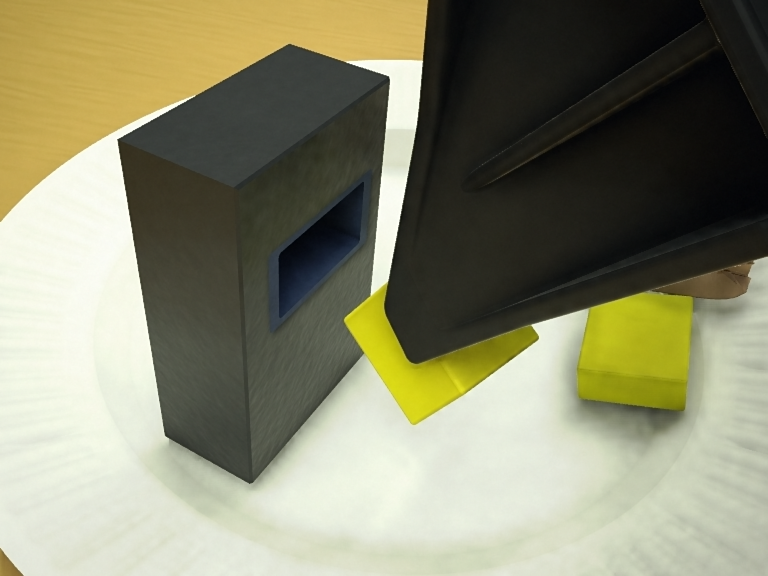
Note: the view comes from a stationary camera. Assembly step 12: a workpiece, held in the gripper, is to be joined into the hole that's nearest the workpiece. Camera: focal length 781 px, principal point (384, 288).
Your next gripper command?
Swing the workpiece's tail end 33 deg toward the top of the picture and 10 deg to the near side, pivoting on its leading end. Roll it 10 deg counterclockwise, as seen from its tail end. Shift the workpiece 1.1 mm toward the bottom of the picture and 2.8 mm to the near side. Then push it straight in.
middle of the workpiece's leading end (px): (410, 278)
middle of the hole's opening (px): (323, 247)
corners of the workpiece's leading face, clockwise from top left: (340, 320), (388, 279), (474, 240), (427, 277)
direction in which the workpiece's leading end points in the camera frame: [-0.55, -0.82, 0.13]
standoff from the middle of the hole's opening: 19.4 mm
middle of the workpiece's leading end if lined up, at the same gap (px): (404, 282)
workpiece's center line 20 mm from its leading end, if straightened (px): (499, 316)
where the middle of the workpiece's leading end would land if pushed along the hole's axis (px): (330, 245)
